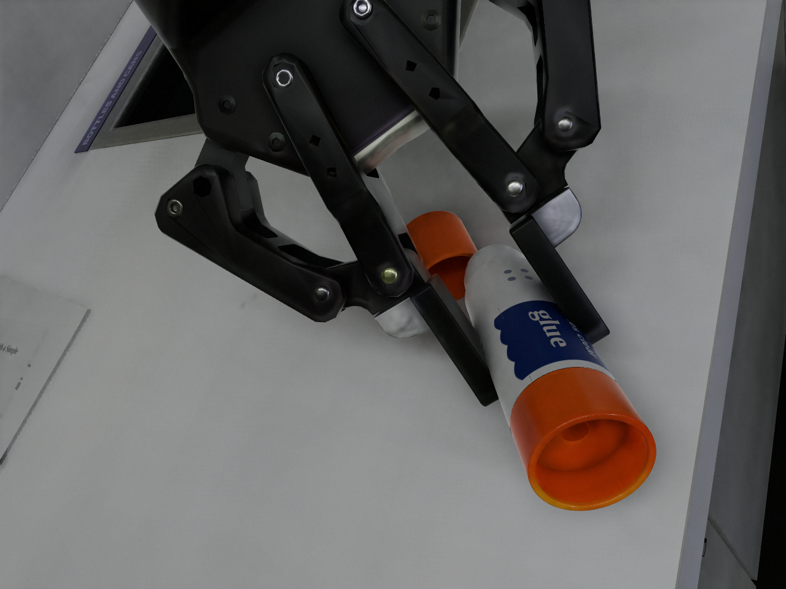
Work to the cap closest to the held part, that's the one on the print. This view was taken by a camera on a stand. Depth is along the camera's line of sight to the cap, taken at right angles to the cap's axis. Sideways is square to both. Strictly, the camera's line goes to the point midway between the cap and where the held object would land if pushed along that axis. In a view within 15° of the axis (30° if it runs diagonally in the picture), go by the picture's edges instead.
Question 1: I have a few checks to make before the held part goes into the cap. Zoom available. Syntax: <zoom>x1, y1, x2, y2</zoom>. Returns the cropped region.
<zoom>330, 130, 750, 550</zoom>
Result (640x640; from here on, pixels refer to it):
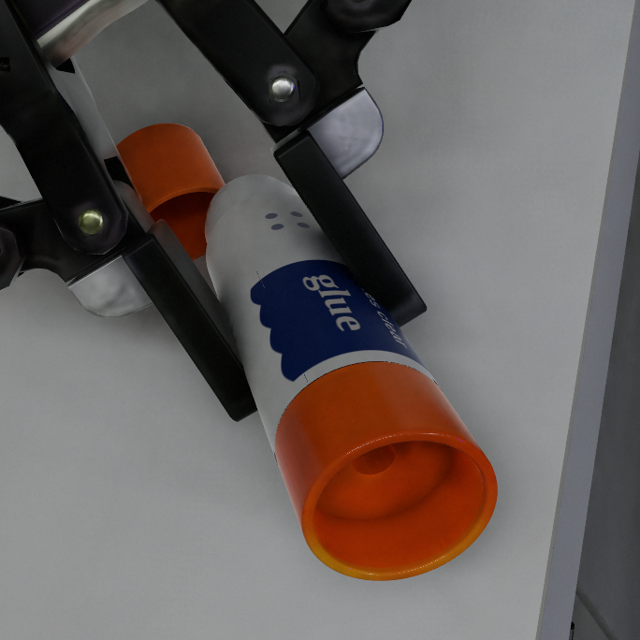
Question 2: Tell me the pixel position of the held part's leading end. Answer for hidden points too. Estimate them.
(251, 216)
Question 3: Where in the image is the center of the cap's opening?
(183, 228)
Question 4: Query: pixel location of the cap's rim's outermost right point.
(230, 205)
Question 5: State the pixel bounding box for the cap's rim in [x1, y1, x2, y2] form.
[135, 191, 231, 262]
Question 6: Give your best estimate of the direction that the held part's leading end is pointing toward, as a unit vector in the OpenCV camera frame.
[-0.06, -0.45, 0.89]
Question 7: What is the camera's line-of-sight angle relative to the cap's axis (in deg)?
52.0
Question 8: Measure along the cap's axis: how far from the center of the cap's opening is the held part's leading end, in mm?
6.9 mm
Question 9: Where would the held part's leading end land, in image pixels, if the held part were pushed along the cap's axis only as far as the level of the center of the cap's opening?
(240, 195)
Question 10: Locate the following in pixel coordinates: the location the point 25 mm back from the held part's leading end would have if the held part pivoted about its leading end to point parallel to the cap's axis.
(295, 299)
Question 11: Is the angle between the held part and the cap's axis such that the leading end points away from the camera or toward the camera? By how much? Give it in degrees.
25.2° away
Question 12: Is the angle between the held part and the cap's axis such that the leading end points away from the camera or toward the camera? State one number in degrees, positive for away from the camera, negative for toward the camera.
25.2
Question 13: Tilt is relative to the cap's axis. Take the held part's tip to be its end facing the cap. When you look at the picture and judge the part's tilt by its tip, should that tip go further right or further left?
The tip should go further left.
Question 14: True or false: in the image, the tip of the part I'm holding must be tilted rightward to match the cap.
False
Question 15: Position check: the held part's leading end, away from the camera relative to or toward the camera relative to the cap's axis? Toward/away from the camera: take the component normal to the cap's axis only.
toward
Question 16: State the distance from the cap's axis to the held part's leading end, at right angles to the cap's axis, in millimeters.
15.5
